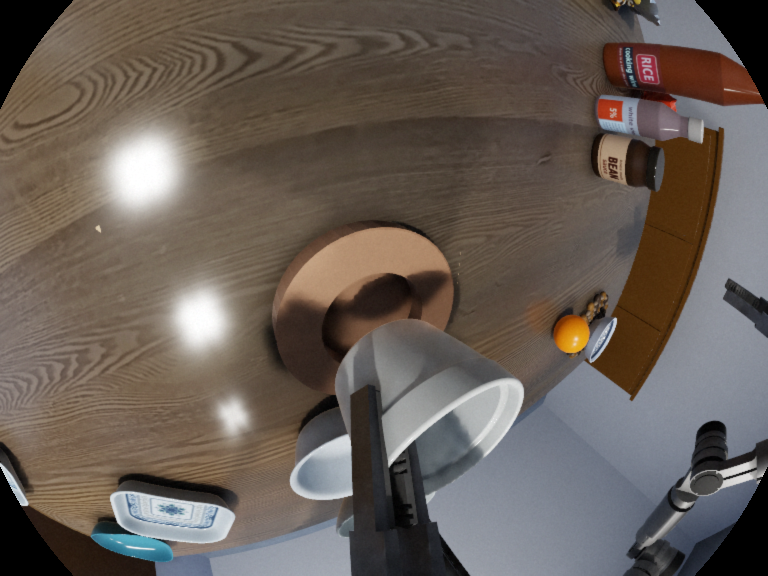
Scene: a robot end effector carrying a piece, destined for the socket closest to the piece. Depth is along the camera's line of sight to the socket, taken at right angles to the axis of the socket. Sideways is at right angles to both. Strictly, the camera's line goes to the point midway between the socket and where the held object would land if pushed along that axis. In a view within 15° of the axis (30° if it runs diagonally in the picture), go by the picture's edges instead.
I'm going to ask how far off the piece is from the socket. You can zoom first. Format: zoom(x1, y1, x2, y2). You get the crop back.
zoom(200, 200, 540, 540)
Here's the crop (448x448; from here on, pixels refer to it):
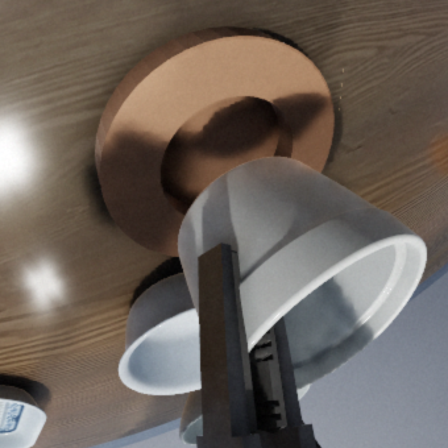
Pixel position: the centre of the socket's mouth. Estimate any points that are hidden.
(230, 163)
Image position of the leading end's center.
(250, 222)
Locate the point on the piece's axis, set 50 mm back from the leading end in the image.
(314, 301)
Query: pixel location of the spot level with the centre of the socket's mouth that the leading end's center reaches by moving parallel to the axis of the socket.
(215, 173)
